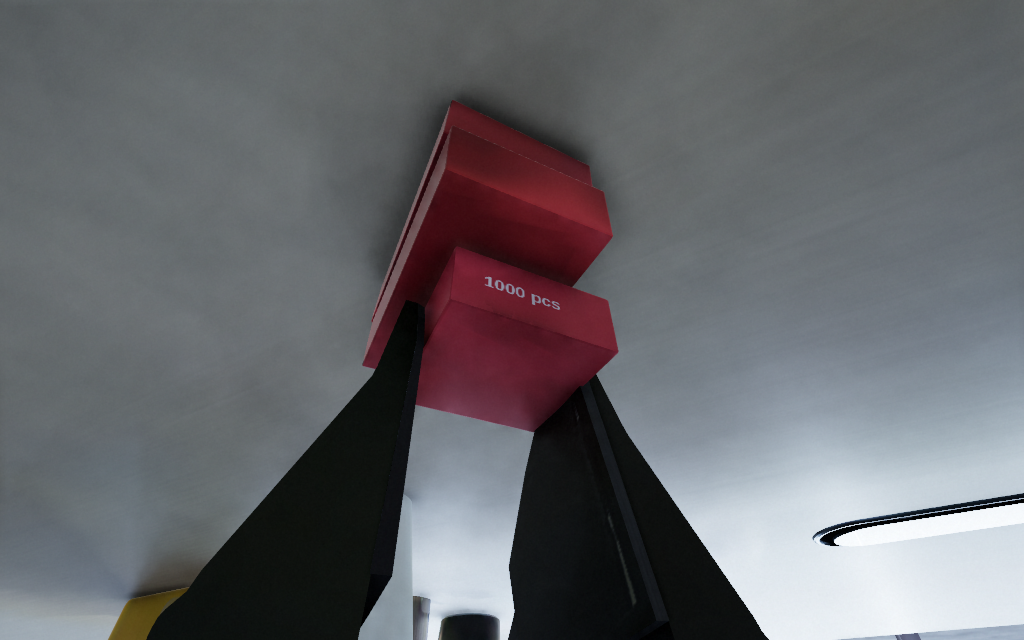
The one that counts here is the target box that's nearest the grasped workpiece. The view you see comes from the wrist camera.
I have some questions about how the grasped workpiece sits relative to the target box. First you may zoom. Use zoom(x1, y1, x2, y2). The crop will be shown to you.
zoom(220, 60, 780, 620)
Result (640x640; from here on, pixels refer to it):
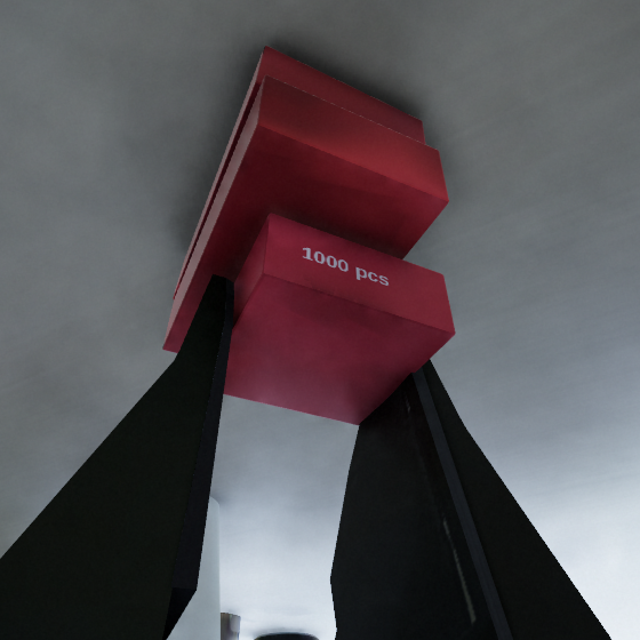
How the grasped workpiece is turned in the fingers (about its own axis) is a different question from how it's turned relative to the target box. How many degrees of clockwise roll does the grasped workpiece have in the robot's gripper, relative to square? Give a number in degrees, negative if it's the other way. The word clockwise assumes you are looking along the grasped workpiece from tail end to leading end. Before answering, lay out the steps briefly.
Across its leading end, its midline runs from [236, 277] to [395, 327]
Square in the fingers, that would run from [236, 277] to [395, 327]
So it's rolled about 0°
=> 0
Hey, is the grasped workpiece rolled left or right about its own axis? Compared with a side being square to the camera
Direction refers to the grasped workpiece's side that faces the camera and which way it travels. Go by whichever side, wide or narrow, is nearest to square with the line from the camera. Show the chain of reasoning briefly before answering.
Across its leading end, its midline runs from [236, 277] to [395, 327]
Square to the camera, that would run from [232, 302] to [407, 304]
So it's rolled about 25° right
=> right
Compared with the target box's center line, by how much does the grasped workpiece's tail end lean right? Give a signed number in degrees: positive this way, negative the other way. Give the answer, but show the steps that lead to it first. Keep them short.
Leading end at [320, 303]
10 mm back along its center line: [320, 338]
If it were straight, that would be at [320, 338]
The difference has a component of 0.3 px left
At about 4.66 px/mm, that's 0.3 / 4.66 = 0.1 mm
Its tail end leans asin(0.1 / 10) = 1° that way, so its leading end points right
=> -1
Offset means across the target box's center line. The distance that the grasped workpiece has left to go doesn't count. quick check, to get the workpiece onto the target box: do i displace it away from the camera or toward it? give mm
toward the camera, 3.5 mm
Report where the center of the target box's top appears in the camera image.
[285, 286]
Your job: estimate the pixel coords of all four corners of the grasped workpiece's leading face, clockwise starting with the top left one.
[270, 210], [444, 273], [356, 370], [209, 330]
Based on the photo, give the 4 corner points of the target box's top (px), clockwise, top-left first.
[257, 120], [451, 202], [301, 385], [160, 350]
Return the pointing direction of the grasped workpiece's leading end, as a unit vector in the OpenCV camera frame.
[-0.01, -0.74, 0.67]
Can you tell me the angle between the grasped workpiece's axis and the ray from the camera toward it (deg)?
48
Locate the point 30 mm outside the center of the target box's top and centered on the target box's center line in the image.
[277, 404]
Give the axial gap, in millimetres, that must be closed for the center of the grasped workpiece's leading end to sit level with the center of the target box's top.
1.6 mm
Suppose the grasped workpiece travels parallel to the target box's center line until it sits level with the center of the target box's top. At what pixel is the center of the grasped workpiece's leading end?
[320, 298]
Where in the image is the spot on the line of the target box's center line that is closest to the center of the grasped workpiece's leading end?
[285, 292]
